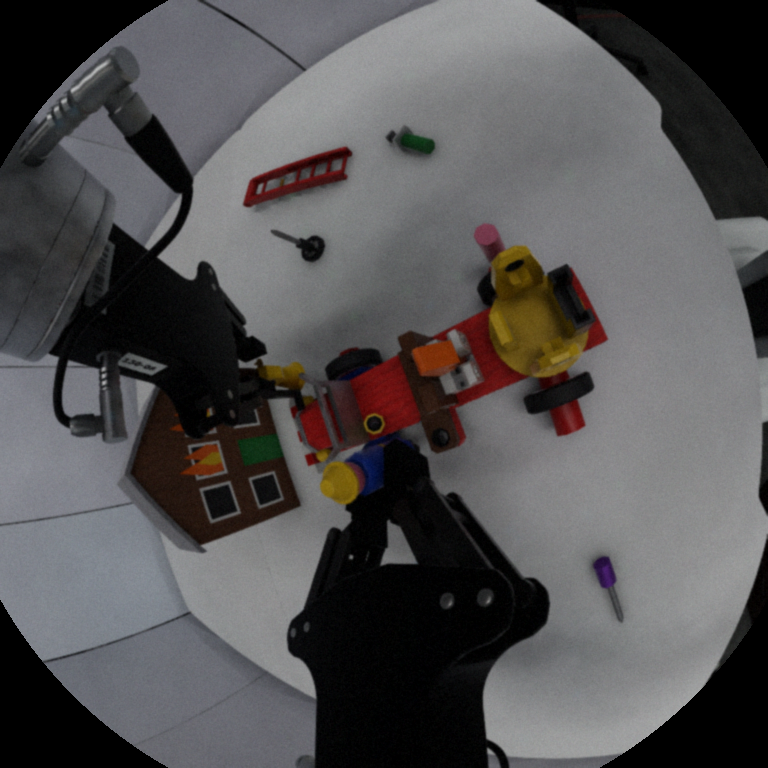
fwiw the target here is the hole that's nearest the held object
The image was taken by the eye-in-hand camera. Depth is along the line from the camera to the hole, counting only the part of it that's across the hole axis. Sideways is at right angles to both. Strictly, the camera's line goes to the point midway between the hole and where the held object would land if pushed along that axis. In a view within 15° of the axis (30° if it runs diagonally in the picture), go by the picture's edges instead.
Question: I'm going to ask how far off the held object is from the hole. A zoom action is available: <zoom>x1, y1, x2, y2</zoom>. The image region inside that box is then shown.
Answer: <zoom>380, 410, 480, 510</zoom>
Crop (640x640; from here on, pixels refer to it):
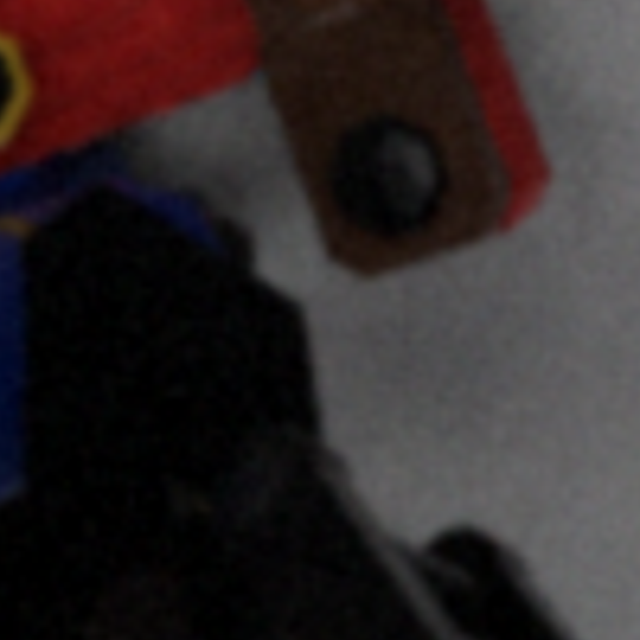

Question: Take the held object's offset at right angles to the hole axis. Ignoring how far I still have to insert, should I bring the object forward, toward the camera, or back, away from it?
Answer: I should bring it back.

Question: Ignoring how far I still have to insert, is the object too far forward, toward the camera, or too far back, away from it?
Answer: It's too far forward.

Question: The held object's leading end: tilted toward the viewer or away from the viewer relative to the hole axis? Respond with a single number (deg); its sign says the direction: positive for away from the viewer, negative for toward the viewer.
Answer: 0
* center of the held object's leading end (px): [232, 248]
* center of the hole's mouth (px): [387, 178]
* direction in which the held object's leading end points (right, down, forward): [0.52, -0.01, 0.86]
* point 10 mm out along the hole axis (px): [351, 197]
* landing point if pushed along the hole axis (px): [398, 163]
